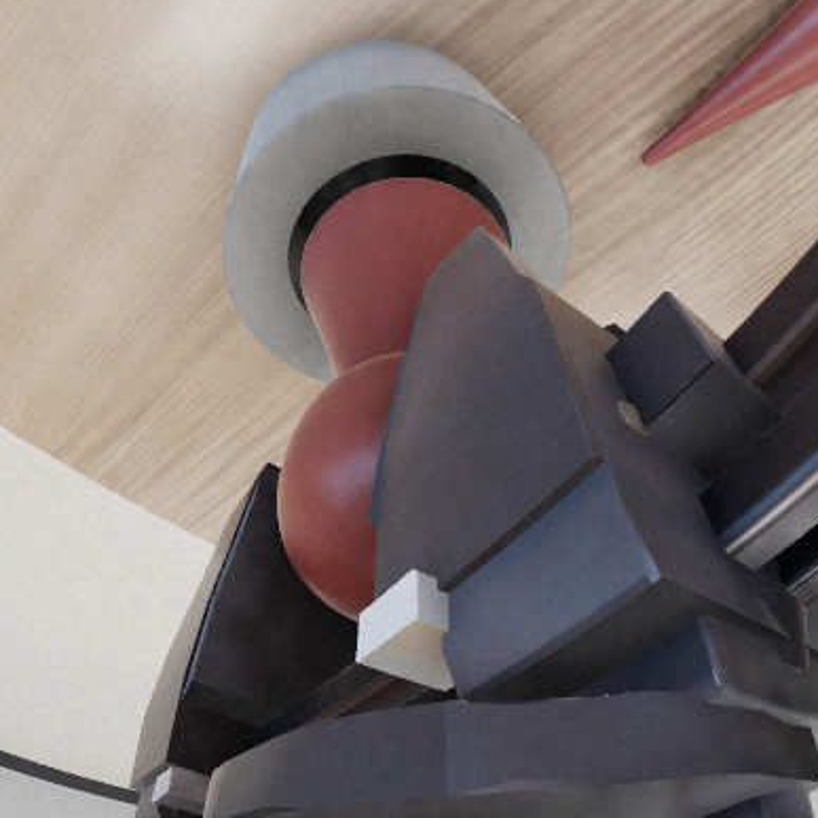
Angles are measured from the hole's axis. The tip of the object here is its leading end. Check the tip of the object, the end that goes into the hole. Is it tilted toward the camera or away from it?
Away from it
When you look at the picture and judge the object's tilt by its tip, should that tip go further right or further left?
The tip should go further left.
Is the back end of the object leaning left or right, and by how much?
Left, 4°
